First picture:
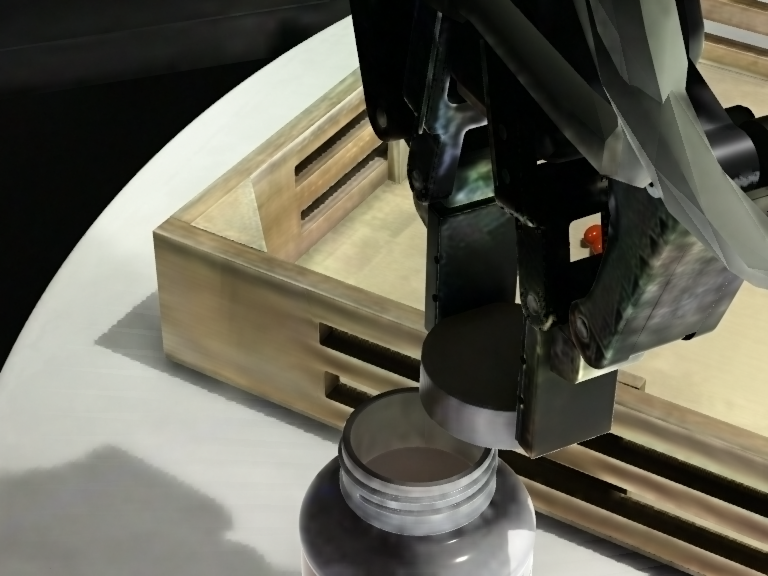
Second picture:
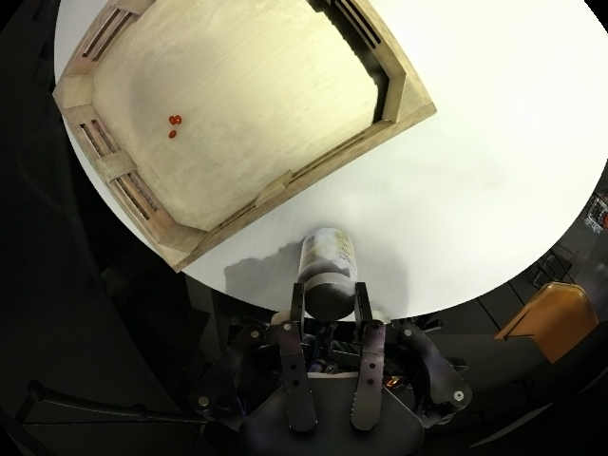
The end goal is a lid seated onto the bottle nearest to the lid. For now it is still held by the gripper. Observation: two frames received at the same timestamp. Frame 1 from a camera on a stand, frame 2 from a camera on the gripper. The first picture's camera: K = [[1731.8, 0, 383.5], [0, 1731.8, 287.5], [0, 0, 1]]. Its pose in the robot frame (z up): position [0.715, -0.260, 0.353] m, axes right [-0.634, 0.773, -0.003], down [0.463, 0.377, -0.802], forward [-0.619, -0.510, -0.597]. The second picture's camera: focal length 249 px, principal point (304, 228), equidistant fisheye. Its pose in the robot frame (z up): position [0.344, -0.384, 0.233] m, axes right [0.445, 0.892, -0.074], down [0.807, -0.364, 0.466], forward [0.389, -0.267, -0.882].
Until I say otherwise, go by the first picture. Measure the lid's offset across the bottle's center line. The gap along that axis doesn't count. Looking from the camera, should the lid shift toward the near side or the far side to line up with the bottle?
Near side

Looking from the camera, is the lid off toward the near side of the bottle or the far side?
Far side

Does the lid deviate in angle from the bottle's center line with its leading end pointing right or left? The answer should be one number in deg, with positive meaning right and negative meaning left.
0

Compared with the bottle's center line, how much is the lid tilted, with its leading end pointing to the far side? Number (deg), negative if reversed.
0

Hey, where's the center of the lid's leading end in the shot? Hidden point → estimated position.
(505, 391)

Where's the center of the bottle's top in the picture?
(418, 435)

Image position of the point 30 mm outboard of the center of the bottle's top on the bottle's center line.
(419, 331)

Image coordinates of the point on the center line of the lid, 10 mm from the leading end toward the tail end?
(507, 358)

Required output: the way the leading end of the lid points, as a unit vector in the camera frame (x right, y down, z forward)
[0.00, 0.80, 0.60]

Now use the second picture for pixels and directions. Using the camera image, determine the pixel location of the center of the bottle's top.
(327, 308)

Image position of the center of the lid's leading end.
(329, 293)

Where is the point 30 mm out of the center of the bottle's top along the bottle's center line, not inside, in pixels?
(327, 337)

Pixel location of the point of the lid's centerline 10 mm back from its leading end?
(330, 302)

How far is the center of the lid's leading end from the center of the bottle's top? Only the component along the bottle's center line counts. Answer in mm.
5.3 mm

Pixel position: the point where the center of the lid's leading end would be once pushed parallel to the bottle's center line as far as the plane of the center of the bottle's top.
(329, 288)

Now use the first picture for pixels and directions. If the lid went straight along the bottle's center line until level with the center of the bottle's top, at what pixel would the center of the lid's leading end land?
(504, 409)

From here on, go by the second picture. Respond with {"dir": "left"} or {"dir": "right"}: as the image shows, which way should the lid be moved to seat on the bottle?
{"dir": "left"}

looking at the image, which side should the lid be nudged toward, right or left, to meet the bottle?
left

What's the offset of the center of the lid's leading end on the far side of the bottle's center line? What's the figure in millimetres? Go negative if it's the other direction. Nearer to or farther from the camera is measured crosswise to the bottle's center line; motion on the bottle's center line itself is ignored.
-22.1
